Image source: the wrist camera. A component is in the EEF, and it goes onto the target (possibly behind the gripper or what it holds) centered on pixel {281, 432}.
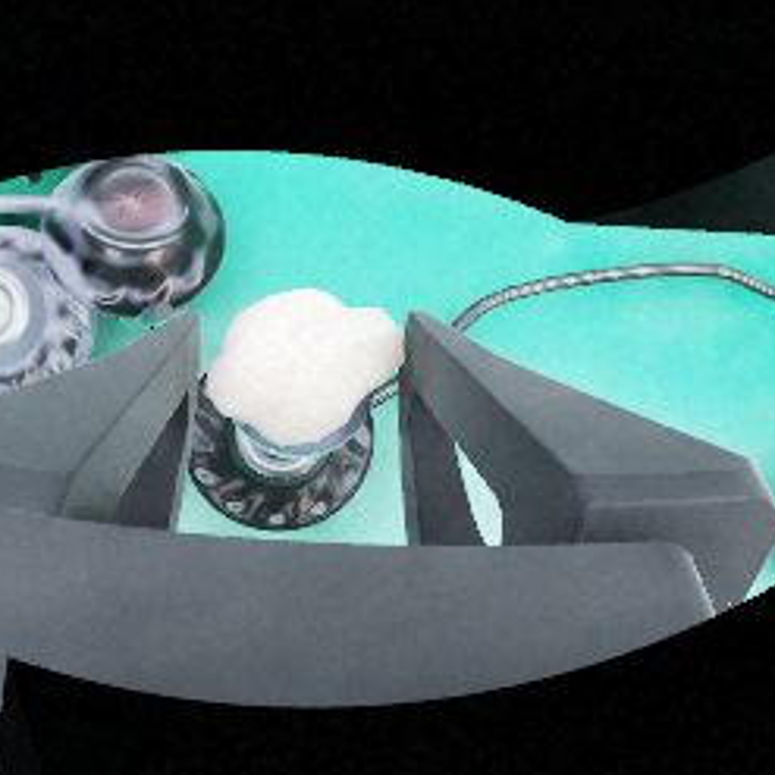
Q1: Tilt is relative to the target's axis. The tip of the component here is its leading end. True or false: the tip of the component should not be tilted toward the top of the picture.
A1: False
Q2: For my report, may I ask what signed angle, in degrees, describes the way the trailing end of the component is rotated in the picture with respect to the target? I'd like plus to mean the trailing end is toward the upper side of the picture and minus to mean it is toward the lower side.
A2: +3.8°
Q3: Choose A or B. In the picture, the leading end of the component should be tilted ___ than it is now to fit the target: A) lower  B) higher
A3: B
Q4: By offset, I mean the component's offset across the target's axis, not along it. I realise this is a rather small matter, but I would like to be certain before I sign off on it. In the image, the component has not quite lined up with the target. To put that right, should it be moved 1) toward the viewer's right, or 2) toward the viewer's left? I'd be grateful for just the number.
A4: 2
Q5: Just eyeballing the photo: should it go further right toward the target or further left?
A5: It should go further left.
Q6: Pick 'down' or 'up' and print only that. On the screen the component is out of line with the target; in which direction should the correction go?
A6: down
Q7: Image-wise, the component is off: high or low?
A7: High
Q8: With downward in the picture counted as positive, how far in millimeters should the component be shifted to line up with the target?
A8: +6.5 mm
